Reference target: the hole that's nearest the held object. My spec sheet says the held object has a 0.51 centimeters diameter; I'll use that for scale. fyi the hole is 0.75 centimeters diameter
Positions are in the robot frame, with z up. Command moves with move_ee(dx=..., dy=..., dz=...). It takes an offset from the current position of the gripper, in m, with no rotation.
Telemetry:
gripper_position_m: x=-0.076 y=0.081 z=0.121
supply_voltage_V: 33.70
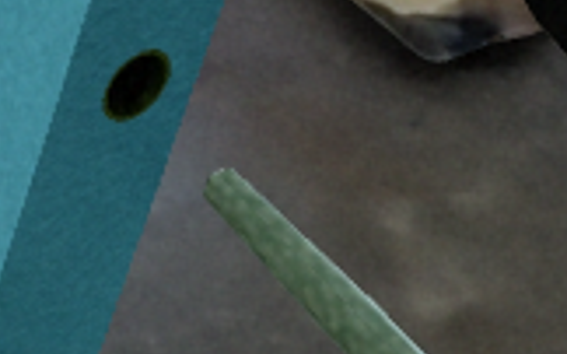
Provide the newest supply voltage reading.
33.70 V
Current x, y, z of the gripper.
x=-0.076 y=0.081 z=0.121
